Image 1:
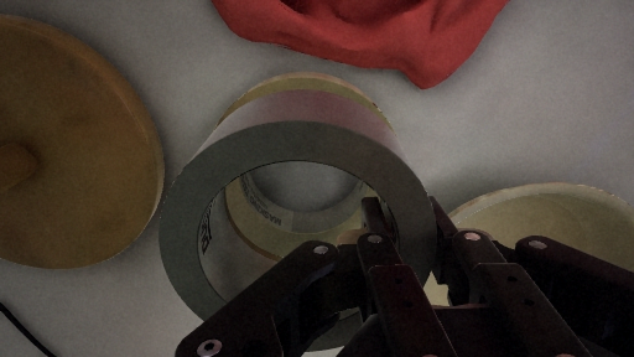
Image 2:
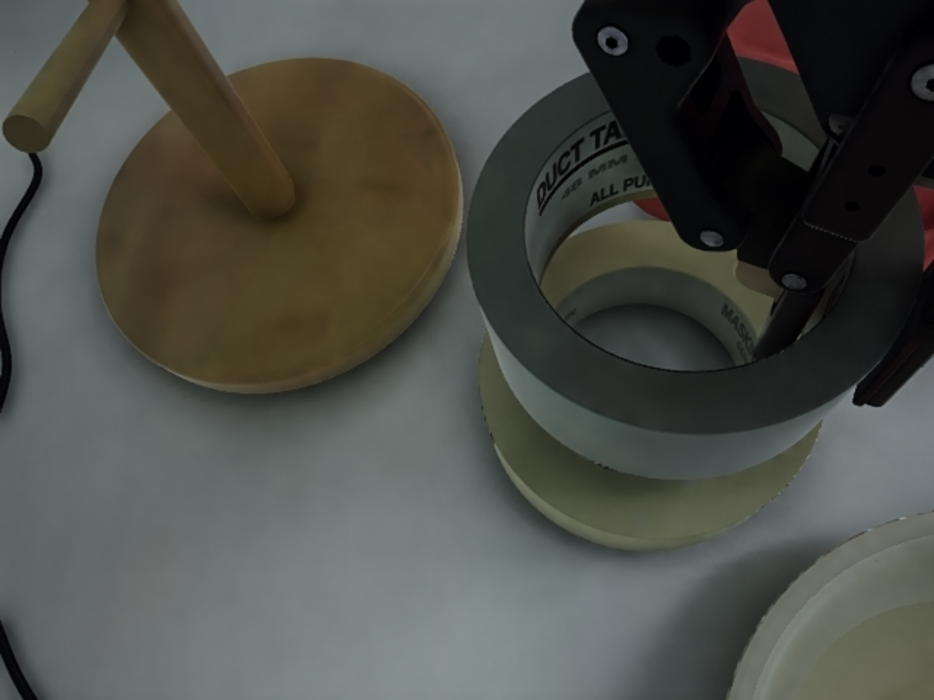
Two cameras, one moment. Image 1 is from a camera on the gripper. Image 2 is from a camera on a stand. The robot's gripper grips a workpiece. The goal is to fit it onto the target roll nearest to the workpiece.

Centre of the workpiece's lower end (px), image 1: [303, 196]
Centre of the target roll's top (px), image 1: [304, 178]
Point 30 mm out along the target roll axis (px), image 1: [302, 203]
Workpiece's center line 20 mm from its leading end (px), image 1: [302, 216]
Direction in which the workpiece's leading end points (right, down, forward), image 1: [0.00, -0.42, 0.91]
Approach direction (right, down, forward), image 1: [0.01, -0.42, 0.91]
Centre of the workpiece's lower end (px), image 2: [666, 306]
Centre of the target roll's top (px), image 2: [645, 365]
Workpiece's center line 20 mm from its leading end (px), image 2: [673, 275]
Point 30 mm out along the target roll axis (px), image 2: [652, 330]
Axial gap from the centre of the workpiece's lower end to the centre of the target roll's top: 0.035 m
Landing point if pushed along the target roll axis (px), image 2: [656, 350]
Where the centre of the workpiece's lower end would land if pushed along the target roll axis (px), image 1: [306, 167]

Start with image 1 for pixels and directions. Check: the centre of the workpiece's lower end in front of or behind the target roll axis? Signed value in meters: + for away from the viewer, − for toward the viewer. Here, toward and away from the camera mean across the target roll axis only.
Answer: -0.007

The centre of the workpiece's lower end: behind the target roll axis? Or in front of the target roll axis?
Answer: In front

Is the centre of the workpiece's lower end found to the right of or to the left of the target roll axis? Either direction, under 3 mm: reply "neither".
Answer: neither

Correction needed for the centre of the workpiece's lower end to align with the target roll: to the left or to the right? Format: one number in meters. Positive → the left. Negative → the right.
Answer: 0.000
